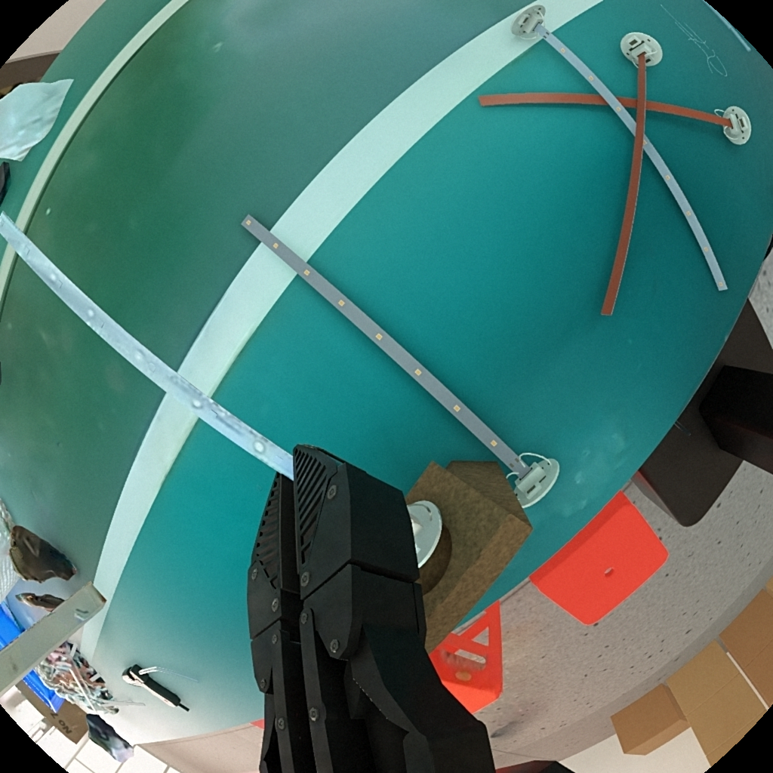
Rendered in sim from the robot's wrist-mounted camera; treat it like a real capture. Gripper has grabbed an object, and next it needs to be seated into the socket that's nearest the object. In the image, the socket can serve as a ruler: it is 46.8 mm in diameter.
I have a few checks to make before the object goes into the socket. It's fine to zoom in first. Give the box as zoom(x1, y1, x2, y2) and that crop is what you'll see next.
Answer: zoom(140, 280, 530, 670)
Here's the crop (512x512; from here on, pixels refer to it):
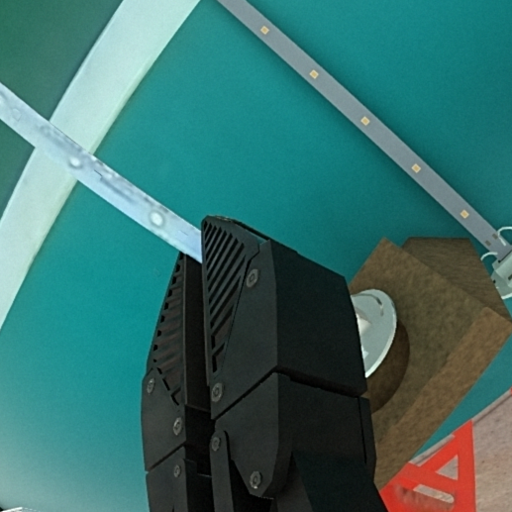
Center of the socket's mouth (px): (362, 363)
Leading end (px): (356, 339)
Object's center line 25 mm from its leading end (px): (307, 311)
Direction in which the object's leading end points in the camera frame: [0.75, 0.60, 0.29]
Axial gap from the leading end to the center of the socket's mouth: 8 mm
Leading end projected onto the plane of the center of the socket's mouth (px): (371, 345)

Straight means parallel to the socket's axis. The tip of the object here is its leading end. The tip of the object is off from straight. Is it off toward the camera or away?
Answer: toward

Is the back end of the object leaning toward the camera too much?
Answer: No
